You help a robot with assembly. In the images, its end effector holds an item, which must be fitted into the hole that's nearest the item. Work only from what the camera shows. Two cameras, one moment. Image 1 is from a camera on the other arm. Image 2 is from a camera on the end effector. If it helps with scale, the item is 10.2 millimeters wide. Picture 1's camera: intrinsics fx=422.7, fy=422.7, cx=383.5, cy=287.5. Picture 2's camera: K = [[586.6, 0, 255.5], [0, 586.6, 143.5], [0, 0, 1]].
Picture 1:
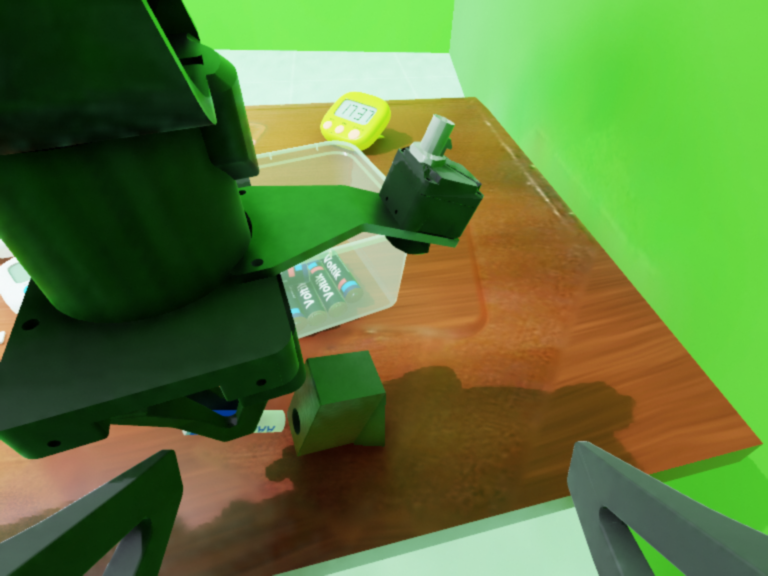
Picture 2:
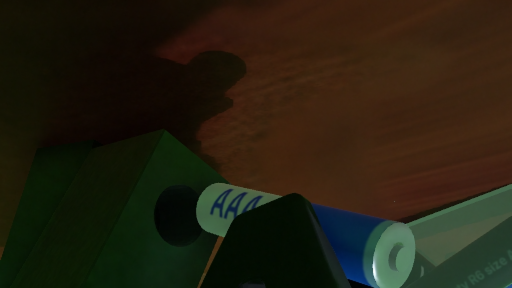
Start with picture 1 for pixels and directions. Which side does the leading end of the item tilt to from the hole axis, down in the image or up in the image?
Down

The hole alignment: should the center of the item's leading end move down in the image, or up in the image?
Down

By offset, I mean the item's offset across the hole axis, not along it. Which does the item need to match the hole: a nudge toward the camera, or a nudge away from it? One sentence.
It needs a nudge toward the camera.

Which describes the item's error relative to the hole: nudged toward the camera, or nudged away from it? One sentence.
It's nudged away from the camera.

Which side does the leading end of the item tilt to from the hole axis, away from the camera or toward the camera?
Away

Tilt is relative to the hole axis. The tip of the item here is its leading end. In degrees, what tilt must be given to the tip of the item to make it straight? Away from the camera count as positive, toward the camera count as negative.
-10°
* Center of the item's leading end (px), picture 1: (281, 420)
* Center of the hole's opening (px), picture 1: (296, 421)
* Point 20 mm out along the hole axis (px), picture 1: (254, 430)
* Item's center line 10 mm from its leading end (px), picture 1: (262, 421)
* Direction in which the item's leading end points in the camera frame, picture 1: [0.81, 0.16, 0.56]
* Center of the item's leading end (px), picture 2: (215, 207)
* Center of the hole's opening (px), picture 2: (180, 215)
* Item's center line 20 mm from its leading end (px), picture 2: (283, 226)
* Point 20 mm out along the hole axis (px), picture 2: (246, 209)
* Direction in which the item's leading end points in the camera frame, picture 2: [-0.65, -0.08, 0.76]
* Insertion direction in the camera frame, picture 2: [-0.69, 0.14, 0.71]
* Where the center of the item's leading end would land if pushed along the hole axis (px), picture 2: (198, 209)
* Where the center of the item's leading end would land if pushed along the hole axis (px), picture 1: (293, 418)
